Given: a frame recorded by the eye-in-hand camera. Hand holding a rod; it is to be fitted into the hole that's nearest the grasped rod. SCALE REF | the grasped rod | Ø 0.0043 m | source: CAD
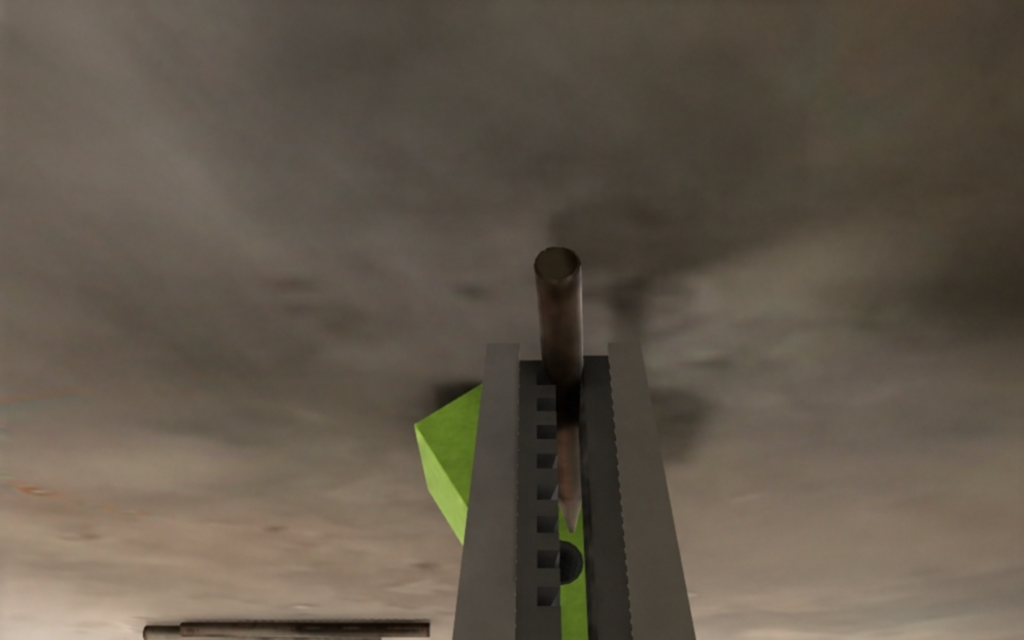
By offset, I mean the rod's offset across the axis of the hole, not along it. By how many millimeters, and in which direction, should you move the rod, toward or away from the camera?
3.8 mm toward the camera

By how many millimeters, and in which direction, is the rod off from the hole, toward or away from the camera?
3.8 mm away from the camera

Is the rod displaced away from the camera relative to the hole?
Yes

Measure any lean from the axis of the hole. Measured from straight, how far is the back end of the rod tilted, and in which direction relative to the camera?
5°, away from the camera

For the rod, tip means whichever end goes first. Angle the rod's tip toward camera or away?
away

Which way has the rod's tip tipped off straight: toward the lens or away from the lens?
Toward the lens, by 5°.

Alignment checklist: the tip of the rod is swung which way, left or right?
right

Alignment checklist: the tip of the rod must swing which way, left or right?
left

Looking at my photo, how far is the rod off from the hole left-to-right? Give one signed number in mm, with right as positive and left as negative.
+0.8 mm

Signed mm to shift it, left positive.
0.8 mm

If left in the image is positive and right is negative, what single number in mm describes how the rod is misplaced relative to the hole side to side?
-0.8 mm
